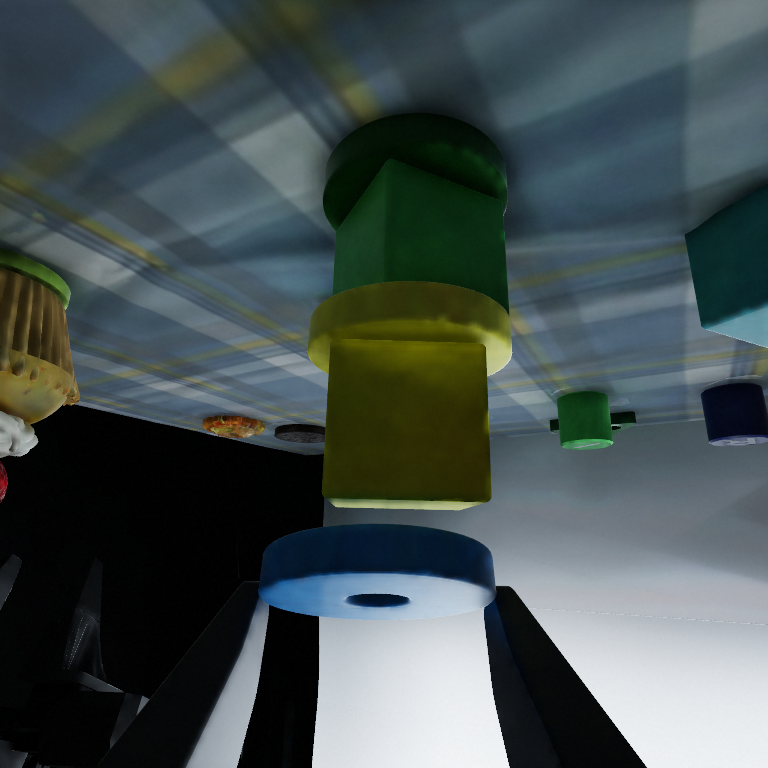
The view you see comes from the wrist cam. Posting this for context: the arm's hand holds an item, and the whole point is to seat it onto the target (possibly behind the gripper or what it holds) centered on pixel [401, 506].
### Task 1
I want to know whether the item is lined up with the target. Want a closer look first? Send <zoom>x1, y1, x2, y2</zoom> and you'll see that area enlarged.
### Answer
<zoom>190, 308, 650, 768</zoom>
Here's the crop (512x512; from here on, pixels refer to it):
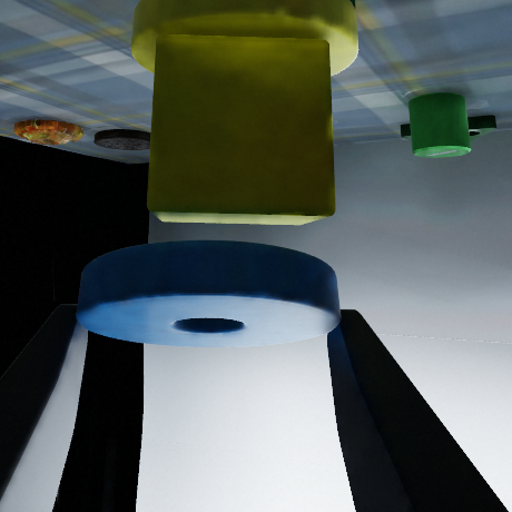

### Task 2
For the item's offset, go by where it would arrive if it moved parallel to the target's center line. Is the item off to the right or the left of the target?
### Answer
It's off to the left.

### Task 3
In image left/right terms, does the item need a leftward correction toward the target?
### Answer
No

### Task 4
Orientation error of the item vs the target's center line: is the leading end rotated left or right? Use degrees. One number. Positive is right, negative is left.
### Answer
-1

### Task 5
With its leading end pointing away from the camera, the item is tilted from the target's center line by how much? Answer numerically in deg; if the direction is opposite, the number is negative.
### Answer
16

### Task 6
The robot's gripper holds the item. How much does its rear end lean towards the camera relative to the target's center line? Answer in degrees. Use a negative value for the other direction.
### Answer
16

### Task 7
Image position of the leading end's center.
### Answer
[209, 279]

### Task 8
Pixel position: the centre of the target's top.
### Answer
[235, 220]

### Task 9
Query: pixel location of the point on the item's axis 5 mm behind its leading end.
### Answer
[208, 309]

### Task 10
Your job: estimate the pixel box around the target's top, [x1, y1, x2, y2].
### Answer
[145, 211, 339, 227]

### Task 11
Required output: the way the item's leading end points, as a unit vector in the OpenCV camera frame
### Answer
[0.01, -0.83, 0.55]

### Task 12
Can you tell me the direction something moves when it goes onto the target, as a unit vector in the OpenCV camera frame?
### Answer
[0.02, -0.95, 0.30]

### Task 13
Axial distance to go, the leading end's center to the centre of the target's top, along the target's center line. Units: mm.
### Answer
10.2 mm

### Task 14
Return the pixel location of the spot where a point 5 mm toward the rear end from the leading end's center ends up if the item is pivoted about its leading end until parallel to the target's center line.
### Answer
[208, 309]

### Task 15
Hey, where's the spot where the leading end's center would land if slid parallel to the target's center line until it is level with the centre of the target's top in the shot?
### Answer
[210, 220]
